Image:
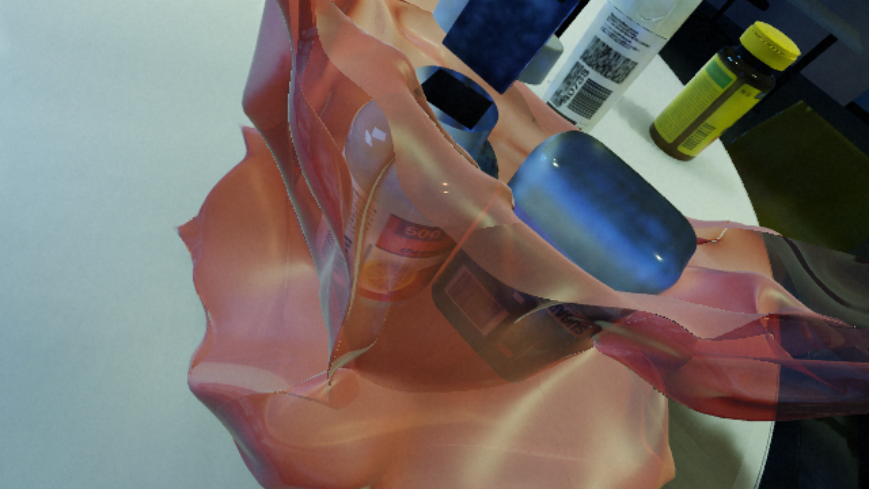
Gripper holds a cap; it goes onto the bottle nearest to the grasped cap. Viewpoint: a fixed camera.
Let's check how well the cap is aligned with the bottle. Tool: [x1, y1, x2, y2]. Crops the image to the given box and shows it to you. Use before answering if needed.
[340, 0, 590, 250]
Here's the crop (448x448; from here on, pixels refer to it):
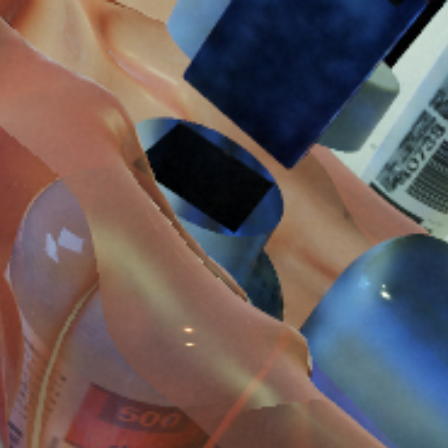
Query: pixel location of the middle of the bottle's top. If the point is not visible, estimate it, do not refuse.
(206, 174)
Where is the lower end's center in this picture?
(267, 83)
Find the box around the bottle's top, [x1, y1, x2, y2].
[124, 117, 282, 237]
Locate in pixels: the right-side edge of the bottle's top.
(283, 217)
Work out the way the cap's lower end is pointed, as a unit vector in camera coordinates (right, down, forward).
[-0.47, 0.67, 0.58]
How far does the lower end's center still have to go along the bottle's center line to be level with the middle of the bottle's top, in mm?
15.0 mm
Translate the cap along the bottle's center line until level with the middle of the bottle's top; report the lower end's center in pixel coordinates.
(230, 154)
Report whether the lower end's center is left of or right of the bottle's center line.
right
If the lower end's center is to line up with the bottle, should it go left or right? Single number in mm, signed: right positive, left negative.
-2.2
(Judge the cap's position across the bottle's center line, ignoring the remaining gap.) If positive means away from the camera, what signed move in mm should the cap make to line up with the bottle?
-10.1 mm
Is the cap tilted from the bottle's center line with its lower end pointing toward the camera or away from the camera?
toward
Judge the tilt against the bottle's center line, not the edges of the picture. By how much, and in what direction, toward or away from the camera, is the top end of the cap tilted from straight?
12° away from the camera
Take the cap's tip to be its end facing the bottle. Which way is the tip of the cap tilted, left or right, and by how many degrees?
Left, 3 degrees
